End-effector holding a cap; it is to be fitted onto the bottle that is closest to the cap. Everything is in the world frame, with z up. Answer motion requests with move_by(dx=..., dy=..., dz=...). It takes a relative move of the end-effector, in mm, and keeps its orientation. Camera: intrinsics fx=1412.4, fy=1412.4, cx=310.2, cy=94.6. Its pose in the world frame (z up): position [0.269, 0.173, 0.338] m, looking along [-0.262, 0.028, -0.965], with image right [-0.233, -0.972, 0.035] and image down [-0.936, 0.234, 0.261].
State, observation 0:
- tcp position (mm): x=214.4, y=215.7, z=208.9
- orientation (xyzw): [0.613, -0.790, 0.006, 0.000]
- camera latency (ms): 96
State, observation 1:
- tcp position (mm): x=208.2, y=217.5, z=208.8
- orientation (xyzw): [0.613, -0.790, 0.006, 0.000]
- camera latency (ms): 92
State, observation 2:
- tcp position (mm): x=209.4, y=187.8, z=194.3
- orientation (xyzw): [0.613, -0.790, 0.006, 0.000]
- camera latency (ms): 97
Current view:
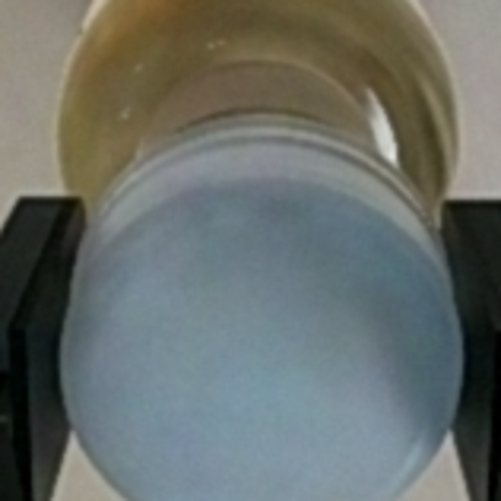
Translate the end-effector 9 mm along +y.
move_by(dx=0.0, dy=9.0, dz=0.0)

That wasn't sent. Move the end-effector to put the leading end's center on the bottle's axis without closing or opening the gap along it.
move_by(dx=-2.2, dy=0.9, dz=0.0)

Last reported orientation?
[0.613, -0.790, 0.006, 0.000]

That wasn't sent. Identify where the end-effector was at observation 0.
x=214.4, y=215.7, z=208.9
